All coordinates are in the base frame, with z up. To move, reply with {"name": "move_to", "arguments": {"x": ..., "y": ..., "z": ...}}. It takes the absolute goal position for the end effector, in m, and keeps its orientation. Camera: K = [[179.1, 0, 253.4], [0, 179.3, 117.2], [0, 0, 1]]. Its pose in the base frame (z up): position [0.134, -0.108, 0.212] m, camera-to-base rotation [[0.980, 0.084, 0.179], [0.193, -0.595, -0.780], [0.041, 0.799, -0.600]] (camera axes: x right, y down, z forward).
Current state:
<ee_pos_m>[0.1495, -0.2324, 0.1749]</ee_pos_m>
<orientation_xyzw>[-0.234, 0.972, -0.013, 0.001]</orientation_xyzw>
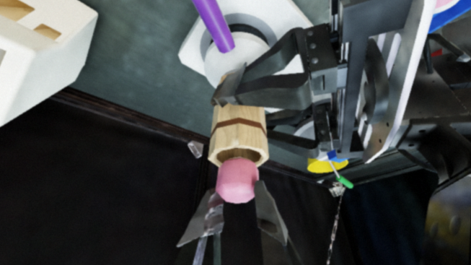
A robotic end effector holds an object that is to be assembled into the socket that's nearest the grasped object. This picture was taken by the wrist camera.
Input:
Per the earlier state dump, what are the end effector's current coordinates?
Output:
[0.1495, -0.2324, 0.1749]
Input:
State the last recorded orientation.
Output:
[-0.234, 0.972, -0.013, 0.001]
